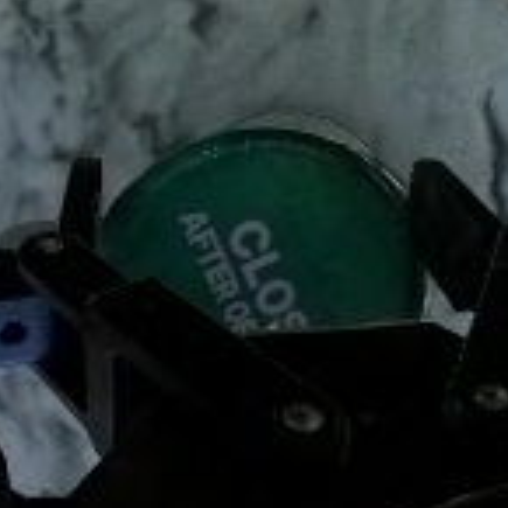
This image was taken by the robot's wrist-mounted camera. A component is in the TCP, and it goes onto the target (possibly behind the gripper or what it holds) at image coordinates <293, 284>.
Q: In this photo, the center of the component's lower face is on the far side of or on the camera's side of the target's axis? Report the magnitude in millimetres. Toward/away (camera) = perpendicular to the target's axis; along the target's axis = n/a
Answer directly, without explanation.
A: 5.7 mm to the camera's side
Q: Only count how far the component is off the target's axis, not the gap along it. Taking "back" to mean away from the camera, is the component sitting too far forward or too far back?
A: too far forward
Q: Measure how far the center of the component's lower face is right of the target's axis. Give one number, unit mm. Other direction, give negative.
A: -10.3
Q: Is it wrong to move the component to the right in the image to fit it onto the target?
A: No
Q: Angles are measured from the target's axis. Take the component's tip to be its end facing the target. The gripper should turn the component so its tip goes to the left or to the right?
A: So the tip goes to the right.
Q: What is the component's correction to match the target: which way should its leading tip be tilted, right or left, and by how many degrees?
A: Right, 11 degrees
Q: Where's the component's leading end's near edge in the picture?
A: [242, 125]
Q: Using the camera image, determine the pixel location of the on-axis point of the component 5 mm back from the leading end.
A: [259, 305]
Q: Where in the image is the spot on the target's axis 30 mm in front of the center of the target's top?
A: [298, 328]
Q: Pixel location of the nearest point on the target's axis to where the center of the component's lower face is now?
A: [297, 316]
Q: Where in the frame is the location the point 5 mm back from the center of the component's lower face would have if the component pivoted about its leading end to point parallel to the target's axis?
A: [255, 306]
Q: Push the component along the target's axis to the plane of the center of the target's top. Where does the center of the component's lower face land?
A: [256, 268]
